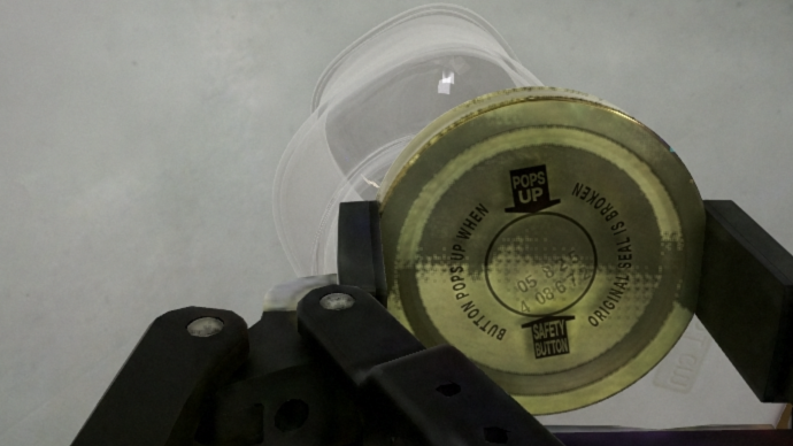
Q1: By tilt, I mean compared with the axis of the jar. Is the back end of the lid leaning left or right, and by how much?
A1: Right, 3.1°
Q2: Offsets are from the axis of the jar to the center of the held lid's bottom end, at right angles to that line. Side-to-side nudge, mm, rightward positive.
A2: -16.5 mm
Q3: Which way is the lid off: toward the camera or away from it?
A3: Toward the camera, 5.5 mm.
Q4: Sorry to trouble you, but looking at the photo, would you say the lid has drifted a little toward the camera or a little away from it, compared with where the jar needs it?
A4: toward
